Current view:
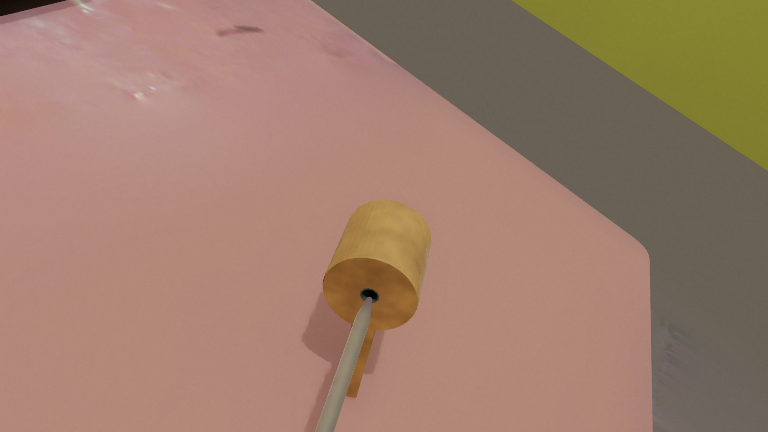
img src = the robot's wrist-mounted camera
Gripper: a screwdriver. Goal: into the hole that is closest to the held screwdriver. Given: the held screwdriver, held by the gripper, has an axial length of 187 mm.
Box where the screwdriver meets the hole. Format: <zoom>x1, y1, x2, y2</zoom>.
<zoom>310, 290, 430, 410</zoom>
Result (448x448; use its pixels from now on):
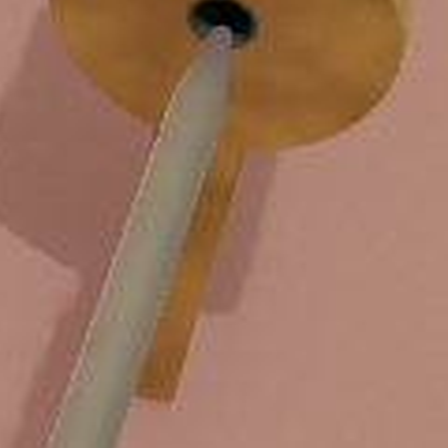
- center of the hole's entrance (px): [222, 21]
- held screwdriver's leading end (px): [222, 32]
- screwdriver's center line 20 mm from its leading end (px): [155, 232]
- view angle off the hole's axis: 45 degrees
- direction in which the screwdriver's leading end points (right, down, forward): [0.21, -0.58, 0.79]
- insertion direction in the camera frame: [0.20, -0.56, 0.80]
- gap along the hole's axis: 3.5 mm
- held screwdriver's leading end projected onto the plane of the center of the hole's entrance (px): [232, 2]
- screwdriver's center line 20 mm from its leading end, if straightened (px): [159, 228]

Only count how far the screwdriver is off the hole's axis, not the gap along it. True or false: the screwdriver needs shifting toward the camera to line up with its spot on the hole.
False

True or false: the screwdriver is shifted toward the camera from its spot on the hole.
True

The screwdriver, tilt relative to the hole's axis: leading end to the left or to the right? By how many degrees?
1 degree right
